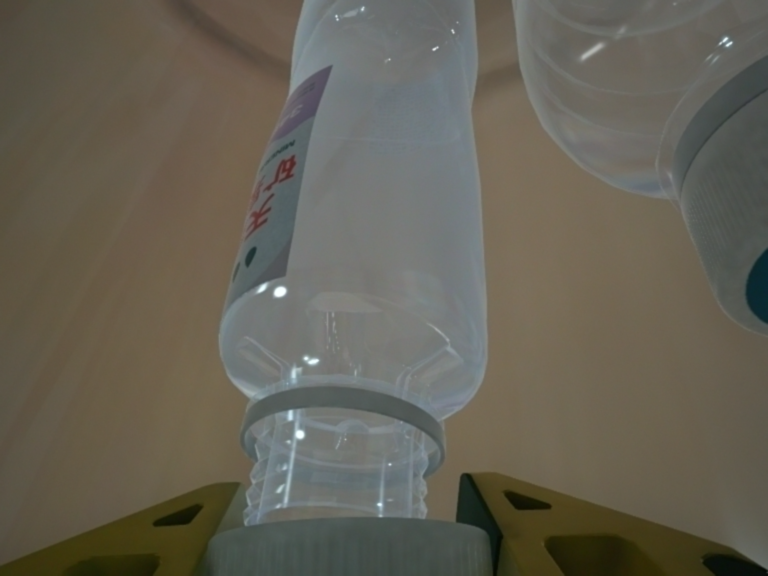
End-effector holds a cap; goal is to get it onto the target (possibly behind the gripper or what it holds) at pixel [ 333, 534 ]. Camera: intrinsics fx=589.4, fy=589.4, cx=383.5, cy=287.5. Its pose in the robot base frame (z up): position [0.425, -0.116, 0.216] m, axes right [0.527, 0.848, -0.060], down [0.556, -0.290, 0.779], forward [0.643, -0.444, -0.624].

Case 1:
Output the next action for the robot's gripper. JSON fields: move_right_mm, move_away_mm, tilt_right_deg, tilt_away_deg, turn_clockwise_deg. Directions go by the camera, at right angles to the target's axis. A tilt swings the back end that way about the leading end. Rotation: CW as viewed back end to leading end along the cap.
{"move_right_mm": -2.5, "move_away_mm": 16.8, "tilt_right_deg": -6, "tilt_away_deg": -7, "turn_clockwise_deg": 0}

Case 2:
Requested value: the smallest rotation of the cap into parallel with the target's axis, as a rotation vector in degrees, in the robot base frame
[0, -9, 0]

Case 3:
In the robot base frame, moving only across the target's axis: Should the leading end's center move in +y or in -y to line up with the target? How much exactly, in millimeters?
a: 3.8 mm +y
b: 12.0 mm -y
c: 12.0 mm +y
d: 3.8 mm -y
b

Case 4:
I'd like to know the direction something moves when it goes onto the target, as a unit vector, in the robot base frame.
[0.00, 0.00, -1.00]

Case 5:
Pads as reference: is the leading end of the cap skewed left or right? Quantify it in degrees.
right, 1 degree

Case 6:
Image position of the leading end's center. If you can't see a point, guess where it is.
[350, 542]

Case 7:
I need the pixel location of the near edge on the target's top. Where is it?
[335, 503]

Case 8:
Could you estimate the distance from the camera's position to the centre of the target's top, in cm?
9.9 cm

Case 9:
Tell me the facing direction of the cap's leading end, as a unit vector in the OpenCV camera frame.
[-0.03, -0.86, 0.52]

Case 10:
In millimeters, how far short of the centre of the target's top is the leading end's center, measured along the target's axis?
5.4 mm

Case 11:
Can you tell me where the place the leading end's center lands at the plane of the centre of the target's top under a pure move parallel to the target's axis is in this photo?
[354, 499]
